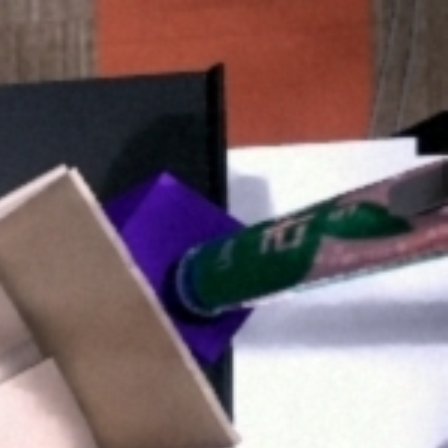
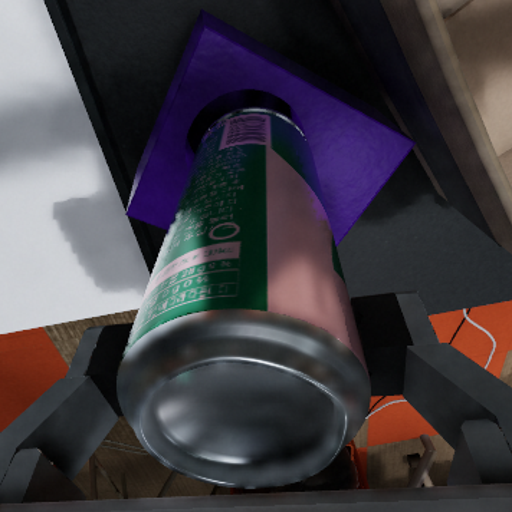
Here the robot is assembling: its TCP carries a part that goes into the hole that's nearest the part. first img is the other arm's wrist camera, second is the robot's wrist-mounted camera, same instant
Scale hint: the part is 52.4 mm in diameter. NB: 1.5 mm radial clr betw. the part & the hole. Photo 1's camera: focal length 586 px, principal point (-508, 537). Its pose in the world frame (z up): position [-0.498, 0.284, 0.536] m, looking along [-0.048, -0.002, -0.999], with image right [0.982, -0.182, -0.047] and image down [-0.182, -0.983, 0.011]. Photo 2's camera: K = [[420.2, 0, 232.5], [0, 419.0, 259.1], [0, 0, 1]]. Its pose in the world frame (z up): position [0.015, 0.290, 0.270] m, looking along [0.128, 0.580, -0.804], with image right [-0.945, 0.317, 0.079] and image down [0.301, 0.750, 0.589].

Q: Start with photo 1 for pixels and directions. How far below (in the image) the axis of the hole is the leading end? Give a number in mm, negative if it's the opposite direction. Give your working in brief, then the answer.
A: Leading end at (207, 279), hole at (202, 288)
Gap along the axis ≈ 5.5 mm
Pushed straight in, it lands at (198, 282)
Its miss has a component of 6.5 px up in the image
Scale that way ≈ 1.38 px/mm
Offset = 6.5 / 1.38 = 4.7 mm
=> -4.7
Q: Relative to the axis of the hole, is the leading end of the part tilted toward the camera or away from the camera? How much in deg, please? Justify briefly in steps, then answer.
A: If it were straight, the part would be seen about 50° from end-on
It's seen about 56° from end-on
Its rear end leans 56 - 50 = 6° away from the camera, so its leading end points toward the camera
=> 6° toward
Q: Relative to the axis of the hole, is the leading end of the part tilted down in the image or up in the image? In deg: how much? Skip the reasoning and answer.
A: 5° up
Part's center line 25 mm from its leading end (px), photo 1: (255, 265)
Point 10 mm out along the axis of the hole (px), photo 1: (218, 282)
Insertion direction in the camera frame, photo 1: [0.05, -0.01, 1.00]
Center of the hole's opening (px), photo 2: (246, 152)
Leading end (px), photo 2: (253, 164)
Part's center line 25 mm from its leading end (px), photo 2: (252, 188)
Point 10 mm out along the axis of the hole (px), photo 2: (248, 161)
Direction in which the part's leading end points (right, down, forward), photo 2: [0.06, -0.57, 0.82]
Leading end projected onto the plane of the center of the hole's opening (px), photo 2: (252, 160)
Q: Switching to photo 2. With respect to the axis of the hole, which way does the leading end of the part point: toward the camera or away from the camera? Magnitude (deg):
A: 3° away
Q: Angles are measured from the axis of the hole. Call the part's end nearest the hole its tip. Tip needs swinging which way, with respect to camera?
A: Toward the camera.
